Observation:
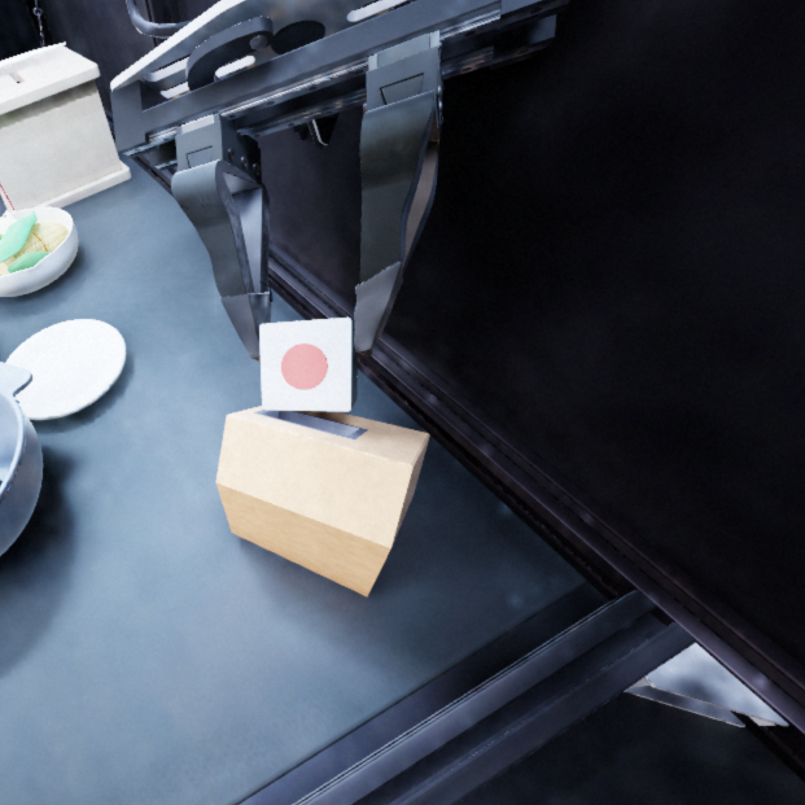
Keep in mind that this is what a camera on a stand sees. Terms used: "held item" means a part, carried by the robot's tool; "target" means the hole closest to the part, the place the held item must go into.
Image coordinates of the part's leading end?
(309, 406)
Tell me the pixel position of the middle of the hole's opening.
(310, 421)
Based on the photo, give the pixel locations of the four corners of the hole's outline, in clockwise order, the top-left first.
(260, 414), (280, 408), (360, 428), (347, 437)
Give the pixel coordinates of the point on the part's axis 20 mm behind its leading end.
(308, 359)
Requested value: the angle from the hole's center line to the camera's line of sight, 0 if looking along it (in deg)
78
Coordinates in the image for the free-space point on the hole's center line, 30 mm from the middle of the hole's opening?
(324, 351)
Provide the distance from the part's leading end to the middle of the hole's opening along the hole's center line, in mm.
6.3
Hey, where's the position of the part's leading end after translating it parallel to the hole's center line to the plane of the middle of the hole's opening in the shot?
(306, 420)
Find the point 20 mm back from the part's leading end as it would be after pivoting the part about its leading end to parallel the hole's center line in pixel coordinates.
(319, 359)
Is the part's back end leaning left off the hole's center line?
yes
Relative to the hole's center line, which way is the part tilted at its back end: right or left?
left
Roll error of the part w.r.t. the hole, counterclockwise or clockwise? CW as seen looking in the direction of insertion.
counterclockwise
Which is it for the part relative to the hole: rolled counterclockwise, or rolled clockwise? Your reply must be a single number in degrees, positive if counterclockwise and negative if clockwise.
7
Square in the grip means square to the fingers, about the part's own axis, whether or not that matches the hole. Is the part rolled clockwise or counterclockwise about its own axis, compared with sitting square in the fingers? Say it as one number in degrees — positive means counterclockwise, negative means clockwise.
5
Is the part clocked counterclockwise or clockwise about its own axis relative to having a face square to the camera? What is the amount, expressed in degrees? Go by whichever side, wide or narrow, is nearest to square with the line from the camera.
12 degrees clockwise
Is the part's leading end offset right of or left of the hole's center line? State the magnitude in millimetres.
1.5 mm left
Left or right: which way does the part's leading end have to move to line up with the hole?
right
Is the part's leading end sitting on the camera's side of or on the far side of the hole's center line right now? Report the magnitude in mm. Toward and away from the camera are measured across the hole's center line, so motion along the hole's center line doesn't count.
Can't tell exactly from this view: probably between 7.0 mm to the camera's side and 5.0 mm to the far side. I'd look again from closer, or from another side.
